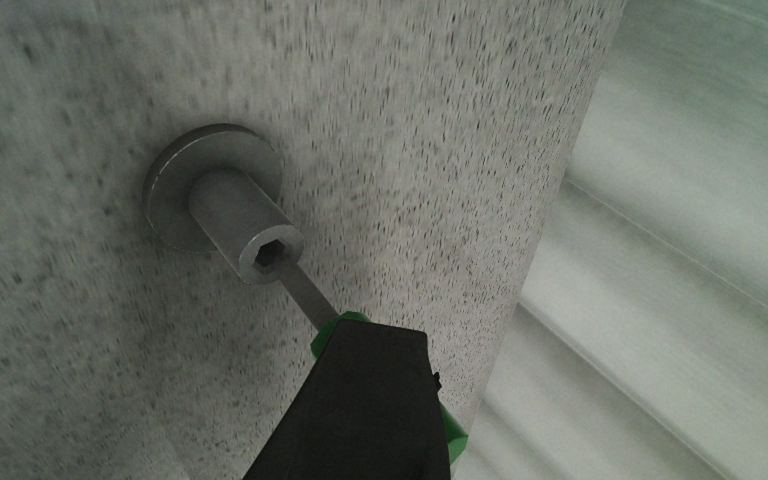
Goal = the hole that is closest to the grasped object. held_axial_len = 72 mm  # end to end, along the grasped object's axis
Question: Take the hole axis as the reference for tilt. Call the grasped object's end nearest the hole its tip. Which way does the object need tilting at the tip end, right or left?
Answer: Left

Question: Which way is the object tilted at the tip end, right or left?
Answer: Right

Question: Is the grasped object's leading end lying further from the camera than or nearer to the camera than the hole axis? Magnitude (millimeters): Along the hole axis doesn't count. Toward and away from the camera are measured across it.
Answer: Nearer, 2 mm

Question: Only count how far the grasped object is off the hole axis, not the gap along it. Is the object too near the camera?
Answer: Yes
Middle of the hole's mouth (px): (272, 256)
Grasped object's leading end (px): (277, 258)
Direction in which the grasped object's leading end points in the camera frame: [-0.59, -0.59, 0.55]
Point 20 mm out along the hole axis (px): (309, 299)
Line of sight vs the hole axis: 49.8°
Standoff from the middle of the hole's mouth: 3 mm
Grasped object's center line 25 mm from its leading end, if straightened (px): (326, 314)
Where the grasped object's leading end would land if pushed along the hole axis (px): (272, 252)
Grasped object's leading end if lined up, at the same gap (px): (278, 262)
